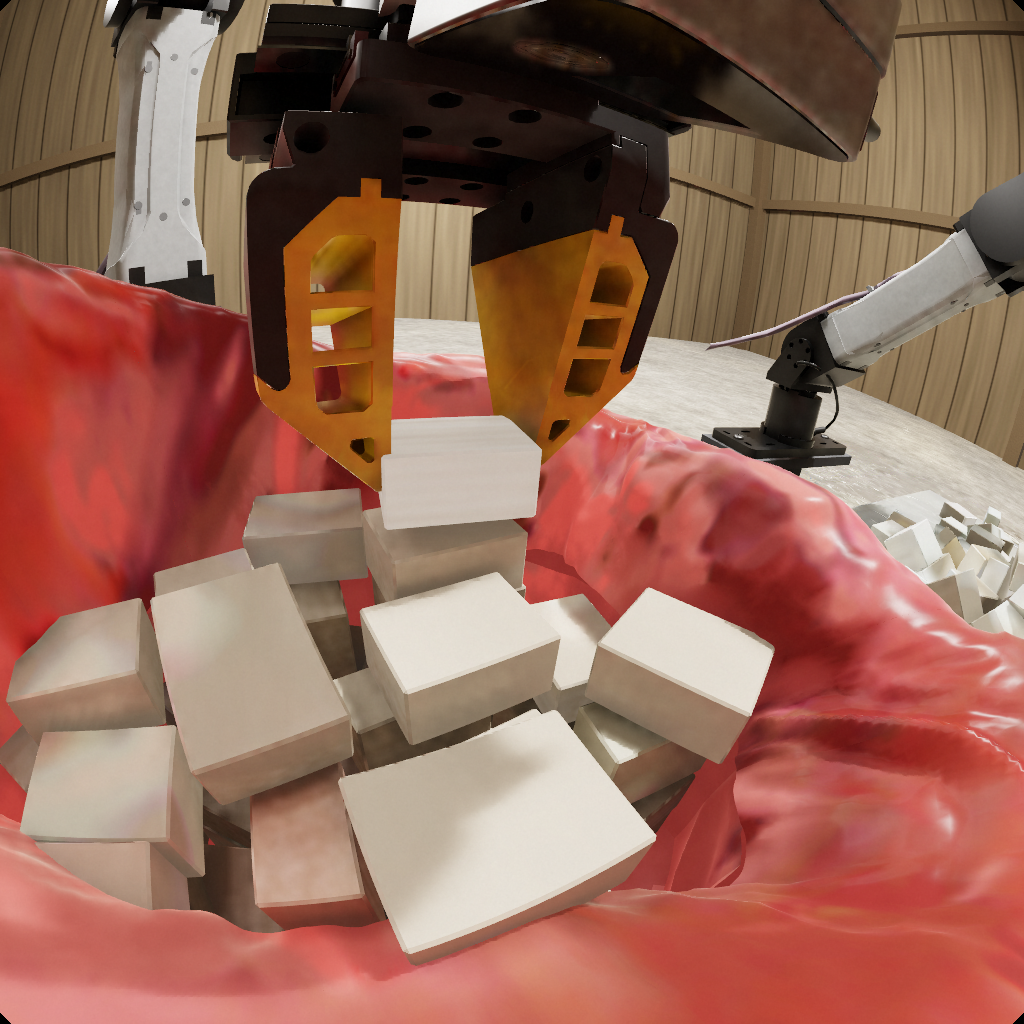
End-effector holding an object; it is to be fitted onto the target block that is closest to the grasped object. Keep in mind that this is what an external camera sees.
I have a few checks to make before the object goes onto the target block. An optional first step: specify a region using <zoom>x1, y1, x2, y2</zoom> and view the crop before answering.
<zoom>300, 340, 660, 700</zoom>
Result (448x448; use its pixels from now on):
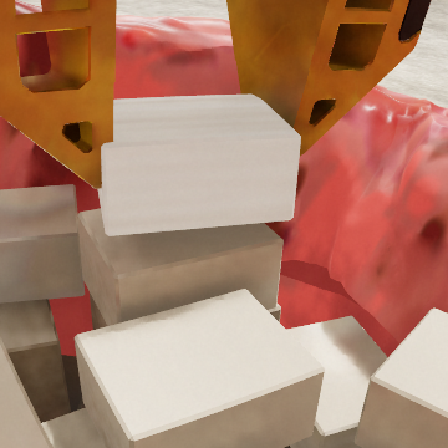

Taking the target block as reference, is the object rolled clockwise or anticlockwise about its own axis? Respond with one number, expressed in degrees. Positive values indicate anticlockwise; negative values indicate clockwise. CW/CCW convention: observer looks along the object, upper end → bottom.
-12

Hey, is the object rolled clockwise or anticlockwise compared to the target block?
Clockwise

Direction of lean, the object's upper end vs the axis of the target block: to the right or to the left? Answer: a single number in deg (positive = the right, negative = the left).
0

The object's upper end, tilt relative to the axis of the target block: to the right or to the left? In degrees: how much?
0 degrees

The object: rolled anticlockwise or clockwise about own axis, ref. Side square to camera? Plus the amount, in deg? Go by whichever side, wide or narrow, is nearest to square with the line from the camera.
Anticlockwise, 12 degrees

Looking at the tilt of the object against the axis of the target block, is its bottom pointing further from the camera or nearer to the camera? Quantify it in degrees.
Nearer, 1 degree

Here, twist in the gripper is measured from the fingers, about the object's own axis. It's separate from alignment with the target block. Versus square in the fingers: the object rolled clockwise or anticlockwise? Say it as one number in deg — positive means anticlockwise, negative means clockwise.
-12

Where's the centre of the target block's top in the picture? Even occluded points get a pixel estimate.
(177, 224)

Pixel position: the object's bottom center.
(188, 198)

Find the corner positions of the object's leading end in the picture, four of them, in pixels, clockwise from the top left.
(95, 177), (252, 167), (294, 221), (105, 238)

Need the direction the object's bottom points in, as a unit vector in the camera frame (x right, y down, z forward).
[-0.07, 0.89, 0.45]

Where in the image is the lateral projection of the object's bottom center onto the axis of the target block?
(177, 199)

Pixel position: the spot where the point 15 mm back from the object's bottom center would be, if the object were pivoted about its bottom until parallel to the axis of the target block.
(190, 127)

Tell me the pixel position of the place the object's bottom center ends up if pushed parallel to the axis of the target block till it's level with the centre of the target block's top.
(187, 223)

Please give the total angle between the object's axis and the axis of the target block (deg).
1 degree
